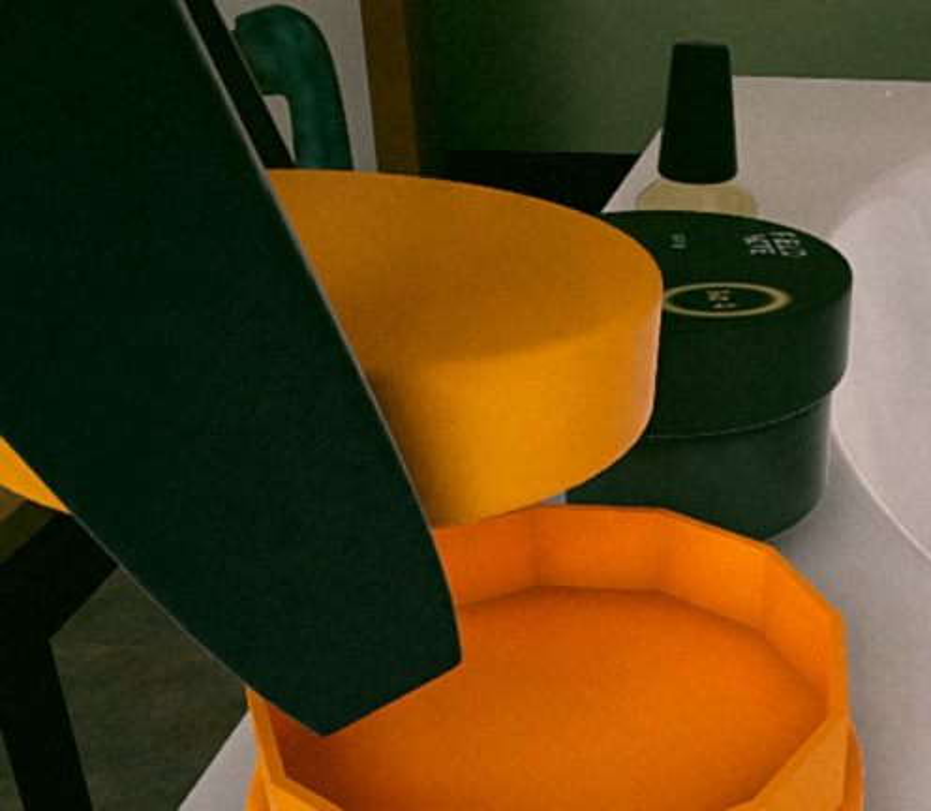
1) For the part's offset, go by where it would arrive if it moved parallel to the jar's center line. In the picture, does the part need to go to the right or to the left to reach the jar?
It needs to go to the right.
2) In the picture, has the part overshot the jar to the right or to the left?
It has overshot to the left.
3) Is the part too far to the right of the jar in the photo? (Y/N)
N
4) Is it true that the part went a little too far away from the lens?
Yes
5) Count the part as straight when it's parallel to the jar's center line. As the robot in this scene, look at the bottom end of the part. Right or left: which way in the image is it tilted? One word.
left
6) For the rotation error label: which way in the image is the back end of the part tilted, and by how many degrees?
Right, 5.4°
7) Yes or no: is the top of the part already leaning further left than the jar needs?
no
